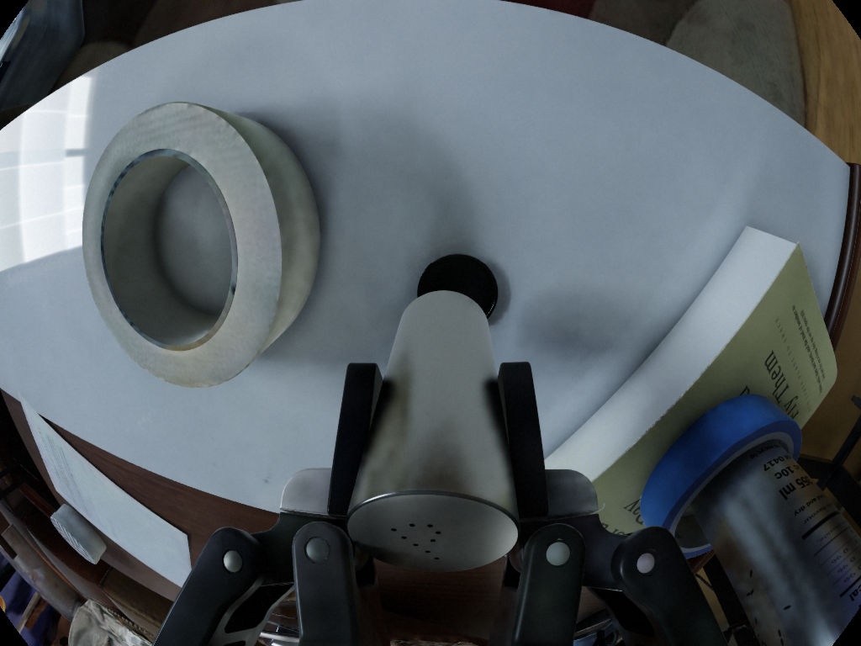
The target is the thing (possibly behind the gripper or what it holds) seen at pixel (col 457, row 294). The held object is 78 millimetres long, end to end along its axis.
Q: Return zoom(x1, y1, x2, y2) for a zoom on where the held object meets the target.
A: zoom(230, 170, 690, 630)
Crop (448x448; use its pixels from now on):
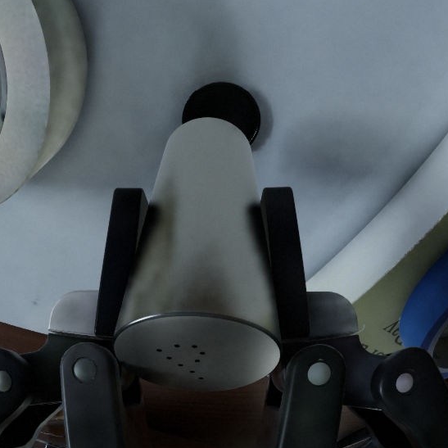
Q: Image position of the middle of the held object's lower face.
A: [208, 158]
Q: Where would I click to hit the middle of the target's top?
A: [221, 121]
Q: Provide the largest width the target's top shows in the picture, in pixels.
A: 79 px
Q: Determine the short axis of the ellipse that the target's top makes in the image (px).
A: 75 px
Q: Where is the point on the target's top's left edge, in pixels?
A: [181, 122]
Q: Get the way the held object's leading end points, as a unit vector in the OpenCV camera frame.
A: [0.06, -0.46, 0.89]
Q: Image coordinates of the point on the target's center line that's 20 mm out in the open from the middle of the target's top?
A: [222, 136]
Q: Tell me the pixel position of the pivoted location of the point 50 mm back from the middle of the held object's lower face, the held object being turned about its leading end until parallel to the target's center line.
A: [205, 240]
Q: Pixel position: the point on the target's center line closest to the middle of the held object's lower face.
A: [223, 138]
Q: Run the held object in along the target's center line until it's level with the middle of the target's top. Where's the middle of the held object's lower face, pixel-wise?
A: [208, 137]
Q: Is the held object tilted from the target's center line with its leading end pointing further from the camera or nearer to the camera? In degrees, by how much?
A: nearer, 7 degrees
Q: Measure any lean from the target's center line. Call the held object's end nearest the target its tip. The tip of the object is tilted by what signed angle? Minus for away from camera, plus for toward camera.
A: +7°
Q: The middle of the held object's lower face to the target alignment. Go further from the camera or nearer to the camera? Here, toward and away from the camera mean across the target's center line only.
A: nearer
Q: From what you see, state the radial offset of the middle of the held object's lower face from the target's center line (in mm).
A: 9.0 mm
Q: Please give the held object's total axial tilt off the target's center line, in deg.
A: 7 degrees
